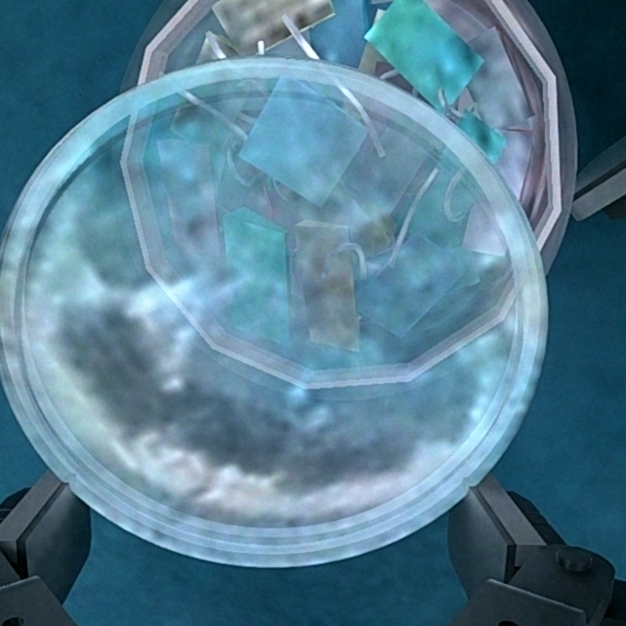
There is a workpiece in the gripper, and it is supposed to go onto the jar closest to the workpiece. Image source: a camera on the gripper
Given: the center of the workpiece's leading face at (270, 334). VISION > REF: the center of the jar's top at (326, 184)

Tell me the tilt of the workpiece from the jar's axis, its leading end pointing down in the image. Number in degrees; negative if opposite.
-6.3
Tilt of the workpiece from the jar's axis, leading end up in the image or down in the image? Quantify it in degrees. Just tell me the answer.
up, 6.3 degrees
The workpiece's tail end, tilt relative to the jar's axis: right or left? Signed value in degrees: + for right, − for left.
13.7
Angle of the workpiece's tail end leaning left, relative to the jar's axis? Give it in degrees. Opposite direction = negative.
-13.7
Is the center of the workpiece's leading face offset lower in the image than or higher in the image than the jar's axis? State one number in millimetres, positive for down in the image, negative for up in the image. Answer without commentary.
27.3
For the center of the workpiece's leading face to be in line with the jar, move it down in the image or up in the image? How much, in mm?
up, 27.3 mm
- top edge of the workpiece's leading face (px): (267, 53)
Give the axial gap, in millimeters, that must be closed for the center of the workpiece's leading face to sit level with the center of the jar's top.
Unclear when looking along the axis: roughly 9 to 24 mm. A look from the side would help.
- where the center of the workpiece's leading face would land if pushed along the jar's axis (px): (292, 308)
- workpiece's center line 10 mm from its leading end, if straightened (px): (256, 350)
